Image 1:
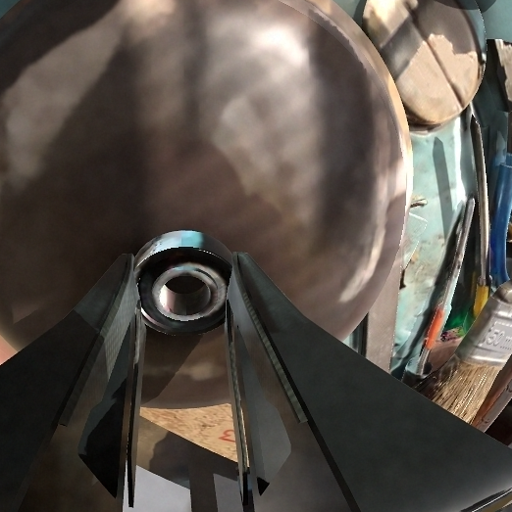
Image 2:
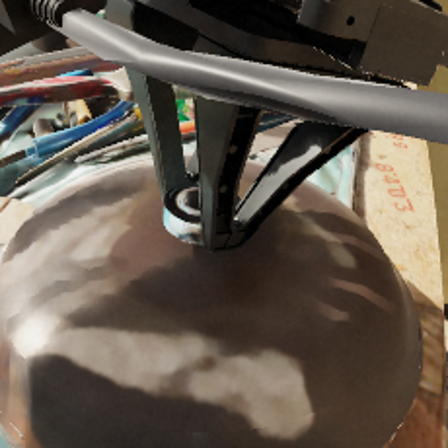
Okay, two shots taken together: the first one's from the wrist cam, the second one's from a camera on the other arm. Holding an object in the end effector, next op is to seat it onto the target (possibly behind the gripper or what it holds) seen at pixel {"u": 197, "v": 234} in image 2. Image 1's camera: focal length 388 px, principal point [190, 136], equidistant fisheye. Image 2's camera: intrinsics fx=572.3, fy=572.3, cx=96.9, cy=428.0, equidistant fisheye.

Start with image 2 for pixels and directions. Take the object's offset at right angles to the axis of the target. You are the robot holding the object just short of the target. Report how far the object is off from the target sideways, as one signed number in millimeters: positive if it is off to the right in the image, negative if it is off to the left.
+1 mm
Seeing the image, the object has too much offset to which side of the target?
The right
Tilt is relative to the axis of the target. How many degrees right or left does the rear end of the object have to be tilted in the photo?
4° left.
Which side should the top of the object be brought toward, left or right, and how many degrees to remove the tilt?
Left, 4°
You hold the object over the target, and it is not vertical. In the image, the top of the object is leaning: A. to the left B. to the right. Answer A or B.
B
